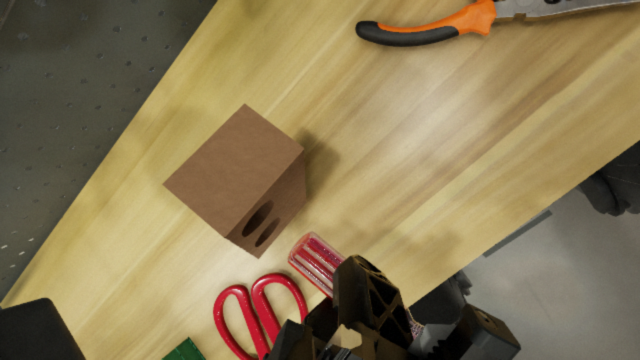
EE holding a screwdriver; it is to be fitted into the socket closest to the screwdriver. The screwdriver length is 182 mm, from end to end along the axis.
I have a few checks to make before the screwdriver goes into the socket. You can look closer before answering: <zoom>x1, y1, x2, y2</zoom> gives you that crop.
<zoom>230, 140, 390, 300</zoom>
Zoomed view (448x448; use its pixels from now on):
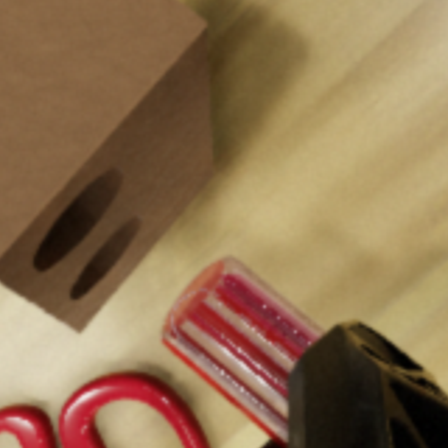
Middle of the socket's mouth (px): (80, 218)
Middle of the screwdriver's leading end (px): (191, 293)
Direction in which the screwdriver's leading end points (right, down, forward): [-0.77, -0.56, 0.30]
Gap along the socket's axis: 27 mm
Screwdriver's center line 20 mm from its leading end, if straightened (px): (272, 360)
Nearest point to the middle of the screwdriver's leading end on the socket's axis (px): (184, 304)
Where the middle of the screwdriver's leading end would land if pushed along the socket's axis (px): (87, 207)
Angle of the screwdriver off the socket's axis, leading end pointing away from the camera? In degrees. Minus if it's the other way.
+7.2
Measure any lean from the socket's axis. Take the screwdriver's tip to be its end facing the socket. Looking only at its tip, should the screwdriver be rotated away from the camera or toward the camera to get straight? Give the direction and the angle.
Toward the camera, 7.2°
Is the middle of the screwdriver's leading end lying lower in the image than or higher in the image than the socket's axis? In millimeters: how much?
Higher, 2 mm
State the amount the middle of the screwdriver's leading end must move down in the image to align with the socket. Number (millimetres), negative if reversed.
+2
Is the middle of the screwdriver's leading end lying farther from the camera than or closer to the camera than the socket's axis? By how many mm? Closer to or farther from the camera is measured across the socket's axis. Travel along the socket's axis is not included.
Unclear from this view: somewhere between 5 mm closer and 5 mm farther. I'd look again from closer, or from another side.
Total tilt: 7.2°
